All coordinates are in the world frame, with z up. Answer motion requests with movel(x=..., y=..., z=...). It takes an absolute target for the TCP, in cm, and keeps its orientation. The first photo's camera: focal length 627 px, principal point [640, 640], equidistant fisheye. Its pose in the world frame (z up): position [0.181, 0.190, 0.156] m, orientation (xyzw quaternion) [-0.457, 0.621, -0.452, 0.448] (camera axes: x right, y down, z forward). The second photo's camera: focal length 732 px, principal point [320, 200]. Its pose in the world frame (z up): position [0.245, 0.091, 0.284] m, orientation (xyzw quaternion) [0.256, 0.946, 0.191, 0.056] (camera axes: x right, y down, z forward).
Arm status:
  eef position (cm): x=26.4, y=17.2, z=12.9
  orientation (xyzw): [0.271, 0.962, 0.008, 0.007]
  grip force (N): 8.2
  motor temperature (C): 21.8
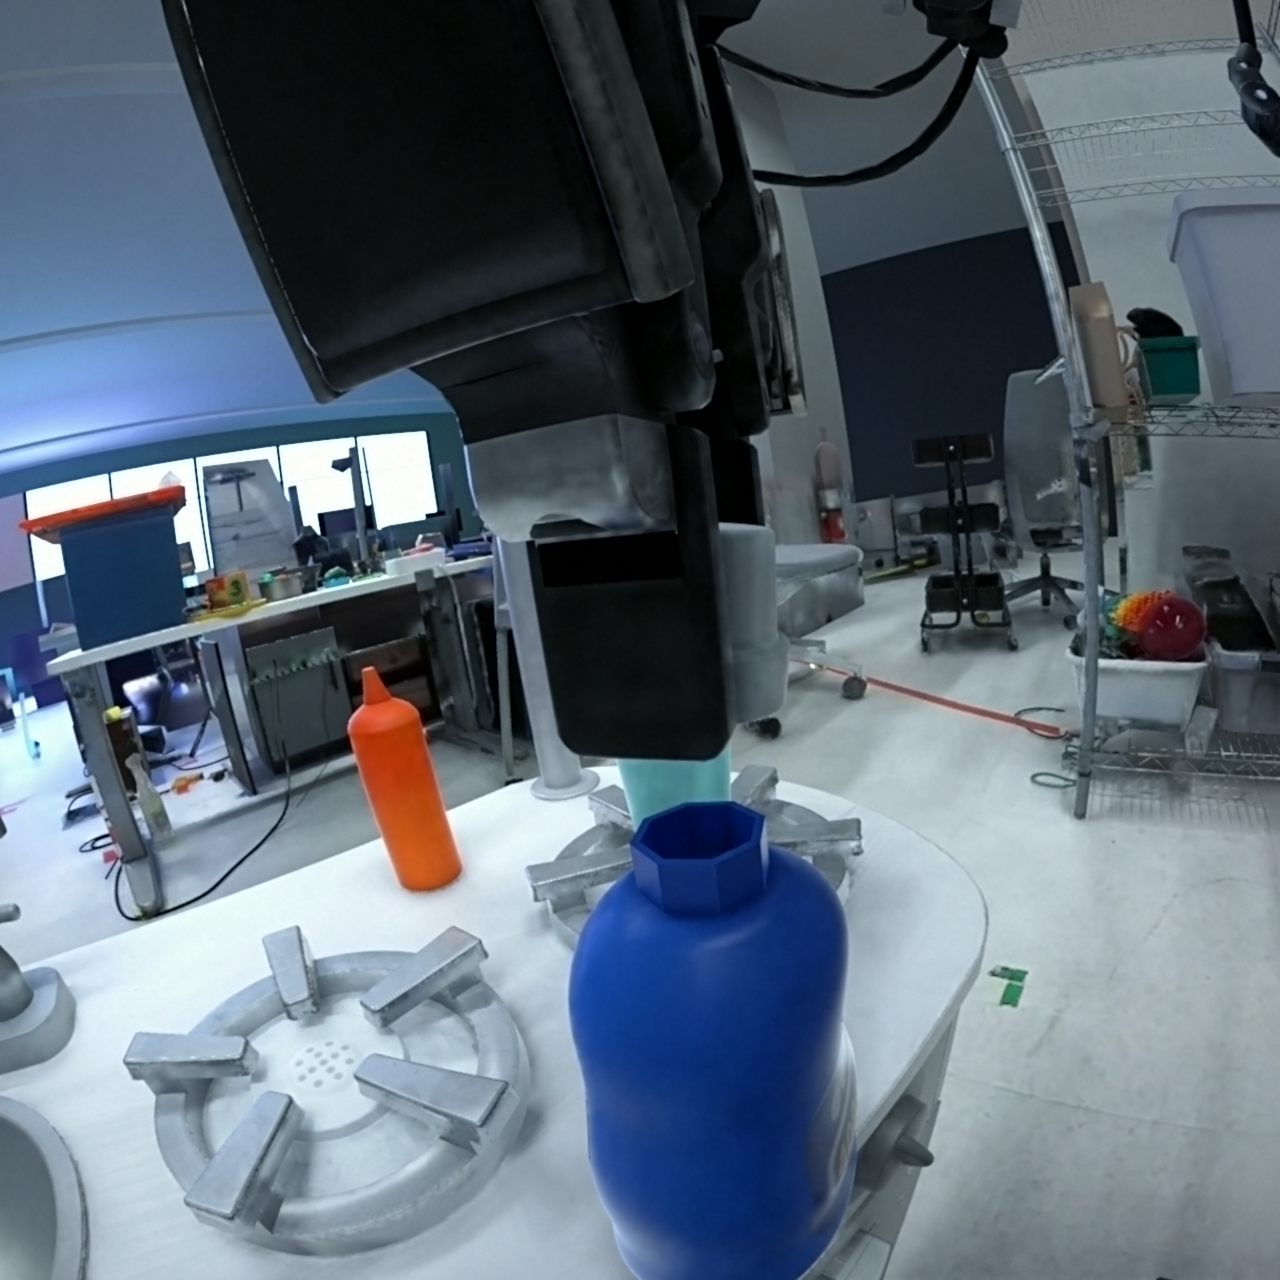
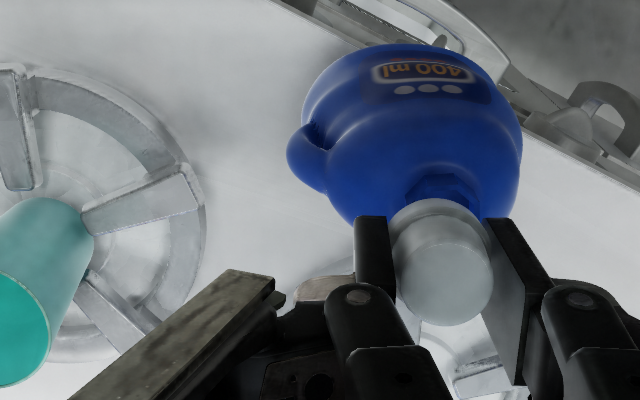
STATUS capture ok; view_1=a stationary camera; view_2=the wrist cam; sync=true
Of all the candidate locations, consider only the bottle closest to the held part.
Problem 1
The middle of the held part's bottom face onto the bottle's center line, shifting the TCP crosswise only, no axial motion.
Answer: movel(x=26.0, y=17.5, z=12.9)

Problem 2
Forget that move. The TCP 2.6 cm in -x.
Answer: movel(x=23.8, y=17.2, z=12.9)
